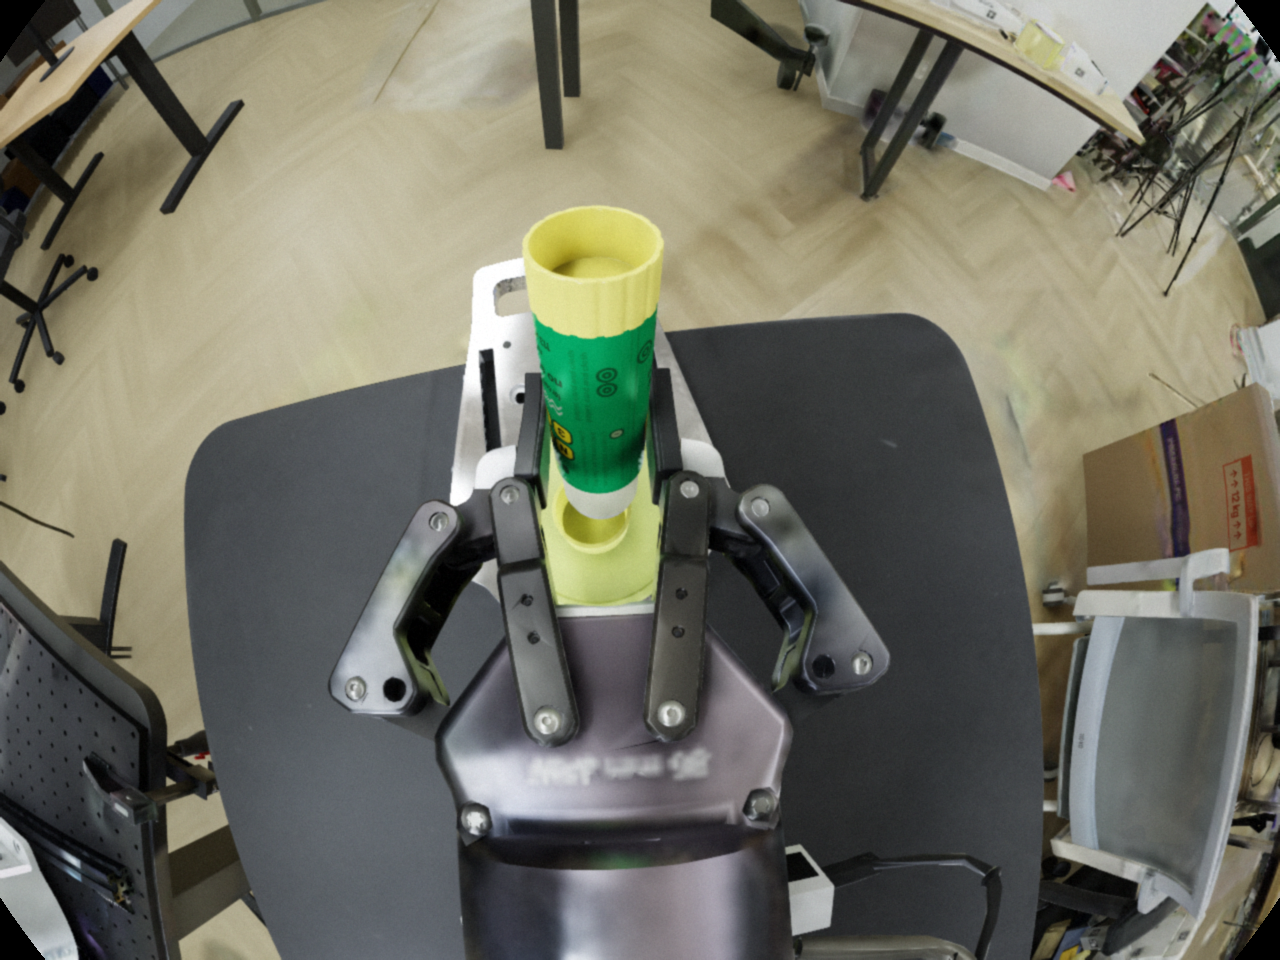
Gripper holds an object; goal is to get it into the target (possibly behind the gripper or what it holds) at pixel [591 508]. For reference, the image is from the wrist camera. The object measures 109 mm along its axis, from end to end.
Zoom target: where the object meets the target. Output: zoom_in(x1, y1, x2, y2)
zoom_in(460, 330, 760, 630)
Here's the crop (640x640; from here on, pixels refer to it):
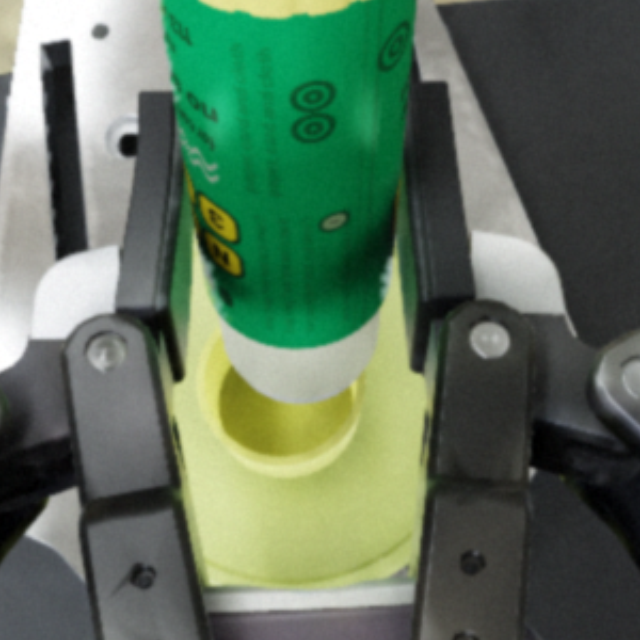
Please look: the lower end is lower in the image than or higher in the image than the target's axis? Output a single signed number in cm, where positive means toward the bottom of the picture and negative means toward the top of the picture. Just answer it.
-0.58
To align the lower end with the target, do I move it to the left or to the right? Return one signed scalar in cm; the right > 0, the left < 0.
-0.37
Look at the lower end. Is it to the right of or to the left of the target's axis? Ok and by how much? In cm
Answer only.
right, 0.37 cm
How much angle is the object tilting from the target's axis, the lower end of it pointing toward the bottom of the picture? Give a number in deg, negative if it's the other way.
17
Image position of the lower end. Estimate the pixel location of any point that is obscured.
[300, 342]
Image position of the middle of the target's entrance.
[280, 380]
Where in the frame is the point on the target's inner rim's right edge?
[357, 381]
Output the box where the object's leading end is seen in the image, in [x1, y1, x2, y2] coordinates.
[230, 282, 371, 405]
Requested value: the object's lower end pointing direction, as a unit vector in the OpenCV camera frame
[-0.04, 0.50, 0.86]
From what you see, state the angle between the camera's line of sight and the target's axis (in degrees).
10 deg
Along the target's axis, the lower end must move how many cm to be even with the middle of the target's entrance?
Hard to tell when looking along the axis: about 0.00 to 1.70 cm. A look from the side would settle it.
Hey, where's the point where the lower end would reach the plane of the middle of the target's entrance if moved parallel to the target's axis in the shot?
[301, 349]
